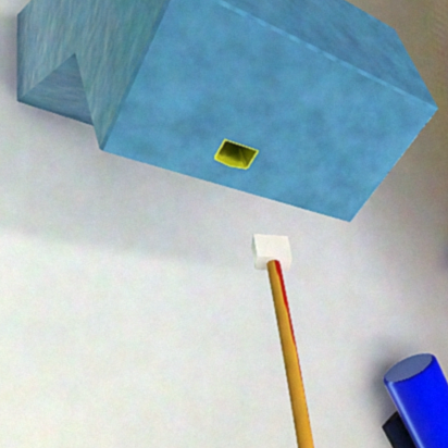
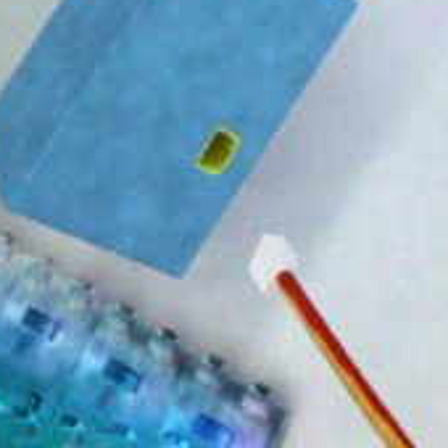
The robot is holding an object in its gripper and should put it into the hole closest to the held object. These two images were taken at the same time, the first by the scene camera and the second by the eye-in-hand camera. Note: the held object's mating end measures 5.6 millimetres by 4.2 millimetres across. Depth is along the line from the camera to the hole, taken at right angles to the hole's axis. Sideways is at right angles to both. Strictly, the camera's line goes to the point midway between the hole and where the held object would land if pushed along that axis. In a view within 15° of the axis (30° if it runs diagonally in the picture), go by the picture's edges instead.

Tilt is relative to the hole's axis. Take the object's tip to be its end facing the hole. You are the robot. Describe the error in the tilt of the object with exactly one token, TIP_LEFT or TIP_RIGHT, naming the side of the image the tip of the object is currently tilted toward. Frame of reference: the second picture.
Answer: TIP_RIGHT

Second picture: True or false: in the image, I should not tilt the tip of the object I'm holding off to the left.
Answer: False

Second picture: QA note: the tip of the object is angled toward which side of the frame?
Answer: Right

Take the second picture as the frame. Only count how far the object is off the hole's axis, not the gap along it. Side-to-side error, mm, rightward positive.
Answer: -5.1 mm

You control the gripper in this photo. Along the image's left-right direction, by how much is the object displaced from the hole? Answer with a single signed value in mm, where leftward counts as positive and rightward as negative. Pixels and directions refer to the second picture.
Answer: +5.1 mm

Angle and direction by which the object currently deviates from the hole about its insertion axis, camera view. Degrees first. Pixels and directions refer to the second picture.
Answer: 20° counterclockwise

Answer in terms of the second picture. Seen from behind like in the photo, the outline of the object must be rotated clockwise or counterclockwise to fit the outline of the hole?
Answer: clockwise
